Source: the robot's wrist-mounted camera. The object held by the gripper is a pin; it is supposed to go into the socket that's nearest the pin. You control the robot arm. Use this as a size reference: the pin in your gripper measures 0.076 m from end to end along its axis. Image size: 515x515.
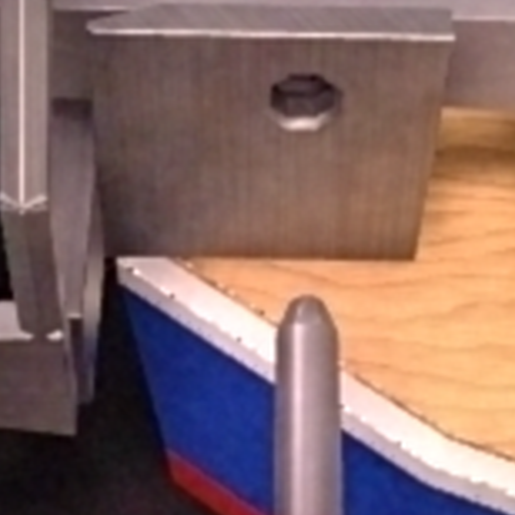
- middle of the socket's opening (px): [303, 101]
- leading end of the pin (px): [306, 300]
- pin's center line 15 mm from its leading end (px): [307, 410]
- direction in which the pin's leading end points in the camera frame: [0.02, -0.85, 0.53]
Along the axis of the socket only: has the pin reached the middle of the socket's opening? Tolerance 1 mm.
no
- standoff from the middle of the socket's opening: 32.1 mm
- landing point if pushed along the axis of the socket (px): [303, 116]
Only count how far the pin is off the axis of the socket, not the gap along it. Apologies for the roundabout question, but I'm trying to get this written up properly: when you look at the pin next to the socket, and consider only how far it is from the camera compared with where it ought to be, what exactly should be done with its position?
Move it closer to the camera
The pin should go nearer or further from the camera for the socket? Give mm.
Nearer, 3.0 mm.
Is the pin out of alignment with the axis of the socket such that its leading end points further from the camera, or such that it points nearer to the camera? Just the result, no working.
nearer
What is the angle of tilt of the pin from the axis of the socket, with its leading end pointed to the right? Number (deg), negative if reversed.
1
